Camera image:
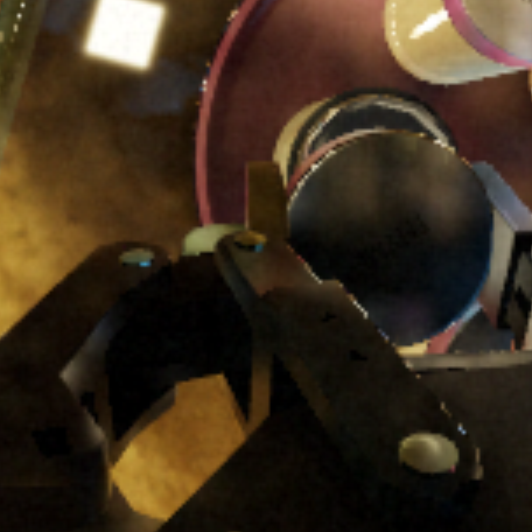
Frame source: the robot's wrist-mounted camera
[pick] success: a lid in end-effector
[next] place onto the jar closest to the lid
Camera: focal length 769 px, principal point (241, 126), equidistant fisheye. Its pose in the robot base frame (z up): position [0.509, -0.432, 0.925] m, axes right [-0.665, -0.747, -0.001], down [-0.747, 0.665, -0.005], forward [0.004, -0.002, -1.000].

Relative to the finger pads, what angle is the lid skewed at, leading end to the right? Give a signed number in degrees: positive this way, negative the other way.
1
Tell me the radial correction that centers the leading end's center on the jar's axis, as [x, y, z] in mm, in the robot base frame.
[5.1, -9.8, 0.0]
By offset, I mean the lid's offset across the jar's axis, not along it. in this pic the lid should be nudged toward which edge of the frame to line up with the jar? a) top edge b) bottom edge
a
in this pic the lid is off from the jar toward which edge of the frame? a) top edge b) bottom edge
b
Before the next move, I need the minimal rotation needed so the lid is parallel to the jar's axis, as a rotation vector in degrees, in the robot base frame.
[0, 1, 0]
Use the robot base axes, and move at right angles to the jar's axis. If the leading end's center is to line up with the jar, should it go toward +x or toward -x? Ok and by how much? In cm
0.5 cm +x
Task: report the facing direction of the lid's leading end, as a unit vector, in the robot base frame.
[0.01, 0.00, -1.00]
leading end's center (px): (378, 233)
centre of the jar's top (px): (384, 179)
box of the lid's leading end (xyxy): [274, 129, 477, 333]
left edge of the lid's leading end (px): (274, 234)
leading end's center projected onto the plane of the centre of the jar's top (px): (366, 224)
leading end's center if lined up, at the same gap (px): (397, 184)
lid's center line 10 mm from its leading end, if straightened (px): (387, 240)
